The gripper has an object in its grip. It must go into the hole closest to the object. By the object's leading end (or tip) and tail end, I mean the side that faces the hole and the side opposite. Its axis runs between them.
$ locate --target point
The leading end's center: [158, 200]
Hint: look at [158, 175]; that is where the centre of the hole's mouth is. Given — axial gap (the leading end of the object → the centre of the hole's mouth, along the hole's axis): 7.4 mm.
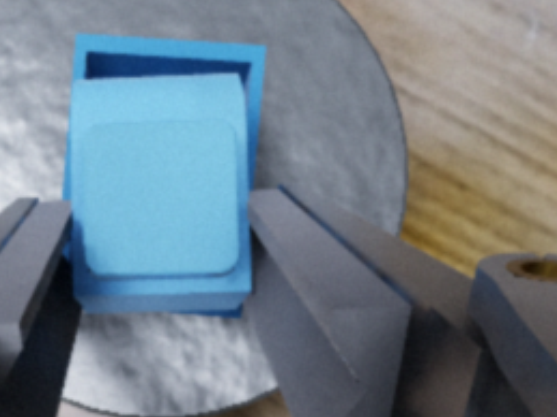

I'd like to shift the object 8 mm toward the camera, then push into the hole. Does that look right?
No. That move goes the wrong way. Tilt the object's tail end 3.5° toward the camera, pivoting on its leading end. Roll it 6.4° clockwise, as seen from its tail end. Move the object 8 mm away from the camera. Then push it straight in.
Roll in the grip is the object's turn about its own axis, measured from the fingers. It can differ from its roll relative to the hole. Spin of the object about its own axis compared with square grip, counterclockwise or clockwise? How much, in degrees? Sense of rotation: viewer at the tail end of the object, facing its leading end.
Clockwise, 1.0°
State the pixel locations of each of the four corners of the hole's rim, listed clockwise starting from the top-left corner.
[86, 51], [252, 62], [230, 300], [65, 286]
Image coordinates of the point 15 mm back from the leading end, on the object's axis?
[158, 171]
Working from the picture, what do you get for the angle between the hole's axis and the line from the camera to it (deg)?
18.8°
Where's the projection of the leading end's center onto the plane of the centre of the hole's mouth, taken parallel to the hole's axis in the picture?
[157, 210]
